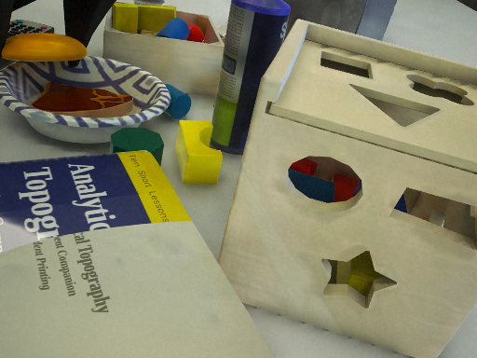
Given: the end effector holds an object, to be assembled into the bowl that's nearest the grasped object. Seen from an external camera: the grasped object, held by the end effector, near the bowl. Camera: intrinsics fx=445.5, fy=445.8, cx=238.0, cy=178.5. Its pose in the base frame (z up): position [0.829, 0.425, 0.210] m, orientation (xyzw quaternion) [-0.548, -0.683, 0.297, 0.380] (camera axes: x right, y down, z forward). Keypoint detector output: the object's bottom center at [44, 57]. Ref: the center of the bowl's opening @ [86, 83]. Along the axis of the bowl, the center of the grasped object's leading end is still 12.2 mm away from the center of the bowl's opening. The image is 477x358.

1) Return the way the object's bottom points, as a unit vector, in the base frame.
[0.20, 0.17, -0.96]
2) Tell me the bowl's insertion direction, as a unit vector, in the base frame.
[0.00, 0.00, -1.00]
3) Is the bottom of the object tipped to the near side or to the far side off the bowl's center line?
Near side
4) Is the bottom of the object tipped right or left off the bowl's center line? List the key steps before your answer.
Bottom at [44, 57]
20 mm back along its center line: [41, 34]
If it were straight, that would be at [43, 35]
The difference has a component of 1.8 px left
At about 1.24 px/mm, that's 1.8 / 1.24 = 1.5 mm
Its tail end leans asin(1.5 / 20) = 4° that way, so its bottom points right
Answer: Right
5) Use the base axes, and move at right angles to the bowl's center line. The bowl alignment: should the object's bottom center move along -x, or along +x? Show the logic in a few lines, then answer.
Move right ≈ 35.8 mm, along [-0.41, 0.91, 0.00]
Move to the far side ≈ -24.3 mm, along [-0.91, -0.41, 0.00]
x: 35.8 × -0.41 + -24.3 × -0.91 = 7.4 mm
Answer: +x
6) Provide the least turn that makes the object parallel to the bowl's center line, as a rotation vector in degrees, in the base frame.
[-10, 12, 0]
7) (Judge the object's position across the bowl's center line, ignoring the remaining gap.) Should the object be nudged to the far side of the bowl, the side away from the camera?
No
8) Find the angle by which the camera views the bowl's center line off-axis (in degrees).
67
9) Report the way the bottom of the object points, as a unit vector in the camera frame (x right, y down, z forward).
[-0.04, 0.94, 0.35]
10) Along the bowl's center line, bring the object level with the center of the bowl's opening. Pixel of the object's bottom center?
[44, 70]
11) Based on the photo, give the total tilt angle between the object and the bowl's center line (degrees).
15
